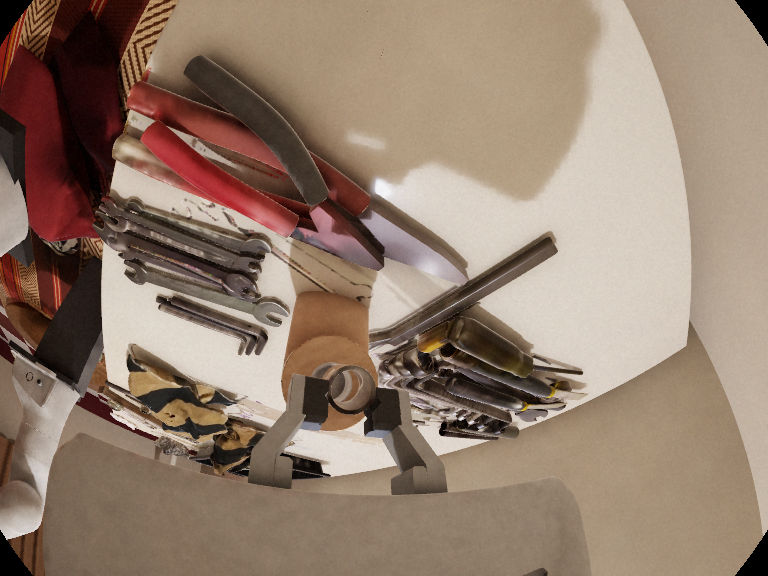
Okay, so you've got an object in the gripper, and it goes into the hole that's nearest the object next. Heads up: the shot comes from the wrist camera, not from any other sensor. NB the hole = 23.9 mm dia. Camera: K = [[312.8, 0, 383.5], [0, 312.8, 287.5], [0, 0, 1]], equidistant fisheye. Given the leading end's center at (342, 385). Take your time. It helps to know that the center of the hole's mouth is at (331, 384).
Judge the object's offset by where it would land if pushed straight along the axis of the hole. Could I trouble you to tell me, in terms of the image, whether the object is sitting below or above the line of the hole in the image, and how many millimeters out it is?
Above, 2.0 mm
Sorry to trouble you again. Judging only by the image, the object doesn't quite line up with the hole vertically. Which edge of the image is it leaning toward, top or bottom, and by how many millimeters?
Top, 2.0 mm
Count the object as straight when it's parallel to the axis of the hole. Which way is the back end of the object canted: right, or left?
It's canted left.
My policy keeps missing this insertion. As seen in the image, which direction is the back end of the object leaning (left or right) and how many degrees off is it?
Left, 3 degrees
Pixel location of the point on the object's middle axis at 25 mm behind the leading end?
(351, 390)
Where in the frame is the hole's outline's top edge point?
(331, 363)
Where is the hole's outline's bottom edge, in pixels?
(331, 404)
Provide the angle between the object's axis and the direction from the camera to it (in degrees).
10°
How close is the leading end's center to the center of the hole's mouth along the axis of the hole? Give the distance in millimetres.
Unclear when looking along the axis: probably 31 to 50 mm. A side view would help.
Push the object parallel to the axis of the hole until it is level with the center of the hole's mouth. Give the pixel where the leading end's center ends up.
(330, 380)
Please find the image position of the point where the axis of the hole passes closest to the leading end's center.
(343, 389)
